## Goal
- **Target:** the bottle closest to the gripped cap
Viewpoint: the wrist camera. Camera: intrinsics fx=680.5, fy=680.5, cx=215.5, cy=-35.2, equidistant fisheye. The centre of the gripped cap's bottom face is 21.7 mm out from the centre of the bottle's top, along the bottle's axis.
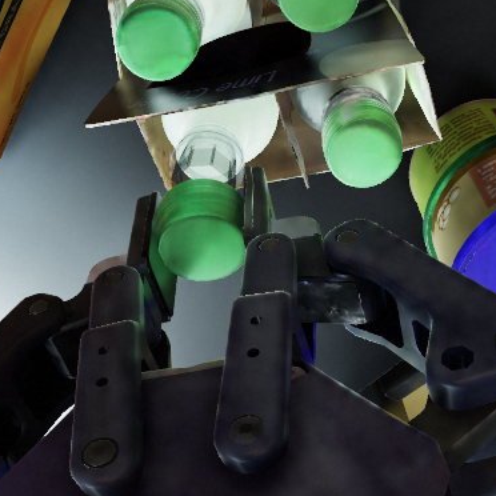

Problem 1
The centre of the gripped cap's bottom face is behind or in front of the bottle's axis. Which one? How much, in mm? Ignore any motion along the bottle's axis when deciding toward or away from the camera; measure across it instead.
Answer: 4.5 mm in front
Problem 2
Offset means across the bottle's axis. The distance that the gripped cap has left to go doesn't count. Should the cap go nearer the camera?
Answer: No
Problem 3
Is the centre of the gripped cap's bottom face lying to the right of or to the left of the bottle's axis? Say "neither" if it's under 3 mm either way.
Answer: neither
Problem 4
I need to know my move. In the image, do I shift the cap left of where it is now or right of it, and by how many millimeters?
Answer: Left of it, 1.4 mm
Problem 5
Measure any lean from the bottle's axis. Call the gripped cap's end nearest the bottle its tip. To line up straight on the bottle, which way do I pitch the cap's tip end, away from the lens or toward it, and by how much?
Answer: Away from the lens, 4°
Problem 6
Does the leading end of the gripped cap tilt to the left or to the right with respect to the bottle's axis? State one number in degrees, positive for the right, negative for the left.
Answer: -8
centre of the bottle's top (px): (202,189)
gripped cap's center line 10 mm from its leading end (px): (203,232)
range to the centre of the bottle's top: 22.1 cm
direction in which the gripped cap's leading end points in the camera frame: [-0.04, -0.26, 0.96]
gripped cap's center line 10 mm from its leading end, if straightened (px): (198,229)
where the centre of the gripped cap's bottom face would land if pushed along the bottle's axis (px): (209,178)
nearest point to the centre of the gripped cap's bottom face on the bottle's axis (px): (194,223)
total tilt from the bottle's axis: 9°
